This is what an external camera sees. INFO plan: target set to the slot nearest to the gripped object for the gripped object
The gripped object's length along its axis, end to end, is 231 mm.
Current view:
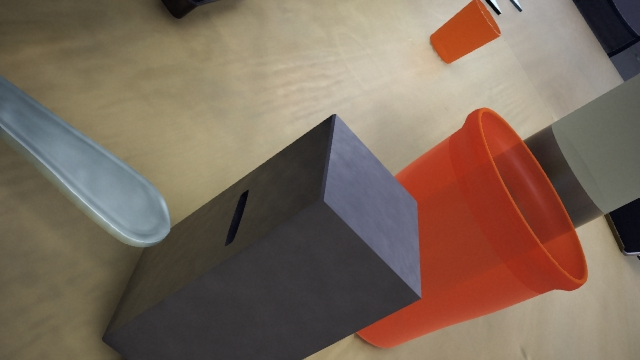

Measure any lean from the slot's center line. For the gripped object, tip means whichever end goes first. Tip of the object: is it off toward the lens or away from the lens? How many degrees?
Toward the lens, 3°
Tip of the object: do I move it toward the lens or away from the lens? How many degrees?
Away from the lens, 3°
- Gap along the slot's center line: 10.7 mm
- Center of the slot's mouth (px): (237, 216)
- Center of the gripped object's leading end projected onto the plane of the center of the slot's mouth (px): (199, 262)
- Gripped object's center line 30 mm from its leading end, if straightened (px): (65, 147)
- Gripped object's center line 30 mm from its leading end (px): (60, 151)
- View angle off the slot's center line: 70°
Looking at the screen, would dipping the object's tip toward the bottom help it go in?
Yes
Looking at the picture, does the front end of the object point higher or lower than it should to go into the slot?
higher
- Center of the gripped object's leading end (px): (166, 234)
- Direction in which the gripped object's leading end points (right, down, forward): [0.69, 0.63, 0.35]
